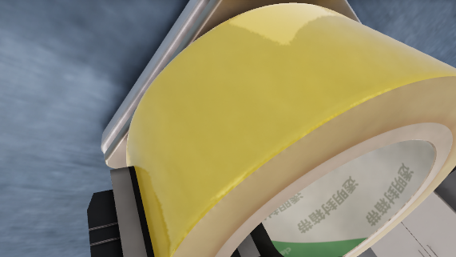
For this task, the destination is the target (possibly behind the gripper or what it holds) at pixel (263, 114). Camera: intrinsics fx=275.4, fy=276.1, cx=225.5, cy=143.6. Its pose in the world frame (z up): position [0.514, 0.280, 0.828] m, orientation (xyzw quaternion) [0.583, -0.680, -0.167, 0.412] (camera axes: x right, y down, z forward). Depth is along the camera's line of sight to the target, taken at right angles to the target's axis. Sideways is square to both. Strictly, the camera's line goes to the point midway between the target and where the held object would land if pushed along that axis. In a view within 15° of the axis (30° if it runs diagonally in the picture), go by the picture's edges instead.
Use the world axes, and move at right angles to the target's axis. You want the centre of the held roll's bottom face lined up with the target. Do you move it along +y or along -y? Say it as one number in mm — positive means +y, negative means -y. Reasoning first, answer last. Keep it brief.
Move right ≈ 7.3 mm, along [0.48, -0.88, 0.00]
Move to the far side ≈ -1.2 mm, along [-0.88, -0.48, 0.00]
y: 7.3 × -0.88 + -1.2 × -0.48 = -5.8 mm
Answer: -5.8
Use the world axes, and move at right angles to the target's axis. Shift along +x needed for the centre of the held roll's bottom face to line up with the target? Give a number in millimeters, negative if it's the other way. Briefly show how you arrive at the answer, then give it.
Move right ≈ 7.3 mm, along [0.48, -0.88, 0.00]
Move to the far side ≈ -1.2 mm, along [-0.88, -0.48, 0.00]
x: 7.3 × 0.48 + -1.2 × -0.88 = 4.6 mm
Answer: 4.6
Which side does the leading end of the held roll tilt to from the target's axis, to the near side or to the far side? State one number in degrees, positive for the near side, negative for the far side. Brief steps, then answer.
Leading end at [258, 138]
30 mm back along its center line: [298, 190]
If it were straight, that would be at [294, 195]
The difference has a component of 1.8 px to the near side
At about 1.06 px/mm, that's 1.8 / 1.06 = 1.7 mm
Its tail end leans asin(1.7 / 30) = 3° that way, so its leading end points to the far side
Answer: -3
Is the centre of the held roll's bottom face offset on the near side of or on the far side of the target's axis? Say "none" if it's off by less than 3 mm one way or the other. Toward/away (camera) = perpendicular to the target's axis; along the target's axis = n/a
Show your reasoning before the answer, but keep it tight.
Leading end at [258, 138], target at [263, 114]
Gap along the axis ≈ 8.6 mm
Pushed straight on, it lands at [250, 125]
Its miss has a component of 1.6 px to the far side
Scale that way ≈ 1.4 px/mm
Offset = 1.6 / 1.4 = 1.1 mm
Answer: none
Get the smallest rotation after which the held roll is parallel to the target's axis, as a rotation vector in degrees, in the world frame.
[-2, -5, 0]
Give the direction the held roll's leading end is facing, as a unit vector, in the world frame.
[-0.08, 0.04, -1.00]
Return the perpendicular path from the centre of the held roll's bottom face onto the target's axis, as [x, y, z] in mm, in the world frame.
[4.5, -5.9, 0.0]
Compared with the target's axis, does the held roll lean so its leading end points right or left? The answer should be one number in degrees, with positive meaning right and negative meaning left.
-4
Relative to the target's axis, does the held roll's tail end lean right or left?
right
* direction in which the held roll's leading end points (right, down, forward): [-0.40, -0.64, 0.66]
